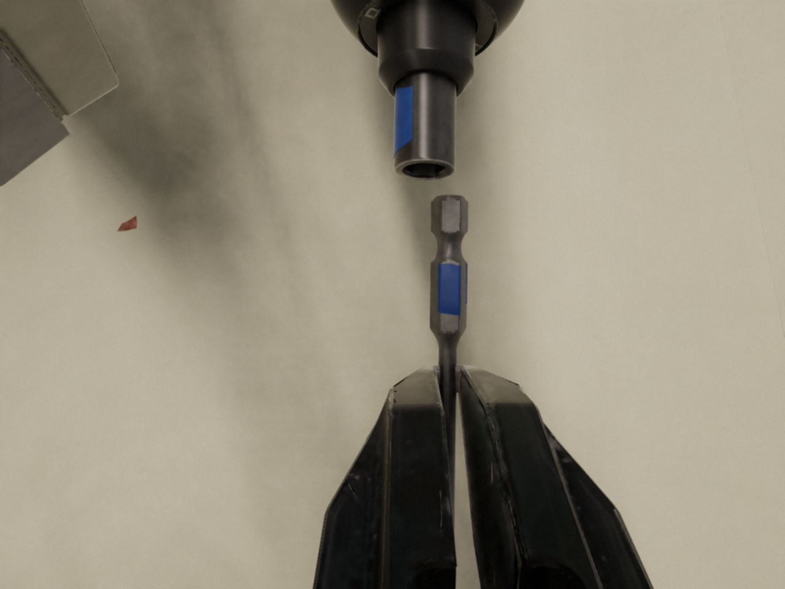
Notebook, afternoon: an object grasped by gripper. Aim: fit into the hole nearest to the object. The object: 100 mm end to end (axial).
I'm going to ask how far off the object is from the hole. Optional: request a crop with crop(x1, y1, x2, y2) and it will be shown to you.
crop(350, 150, 550, 350)
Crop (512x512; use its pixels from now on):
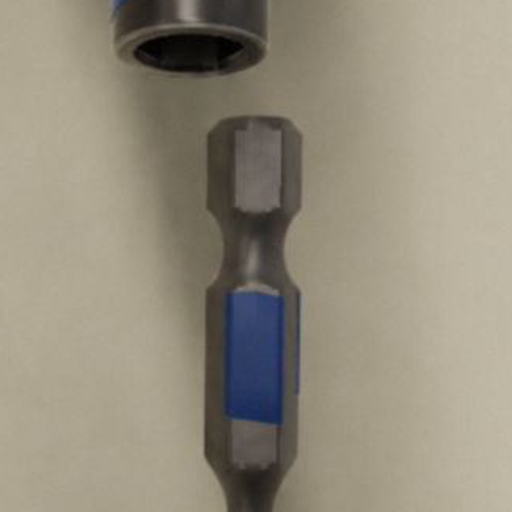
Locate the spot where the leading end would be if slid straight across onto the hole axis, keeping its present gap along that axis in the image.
[190, 60]
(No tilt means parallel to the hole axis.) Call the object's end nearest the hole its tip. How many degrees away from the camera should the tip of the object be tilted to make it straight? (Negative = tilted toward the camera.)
11°
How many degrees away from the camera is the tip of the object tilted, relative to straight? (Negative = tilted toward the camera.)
-11°
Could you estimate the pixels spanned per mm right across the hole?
15.3
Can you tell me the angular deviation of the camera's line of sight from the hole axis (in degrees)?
71
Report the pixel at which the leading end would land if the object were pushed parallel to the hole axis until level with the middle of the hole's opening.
[254, 112]
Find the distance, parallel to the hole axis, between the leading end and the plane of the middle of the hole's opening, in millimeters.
0.5 mm
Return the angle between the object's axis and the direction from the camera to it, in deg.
84
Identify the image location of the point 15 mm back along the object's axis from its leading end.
[252, 319]
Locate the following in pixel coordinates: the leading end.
[254, 118]
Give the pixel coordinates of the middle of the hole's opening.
[190, 53]
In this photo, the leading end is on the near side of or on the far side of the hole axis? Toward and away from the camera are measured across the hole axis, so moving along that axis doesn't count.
far side
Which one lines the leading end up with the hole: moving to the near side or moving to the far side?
near side
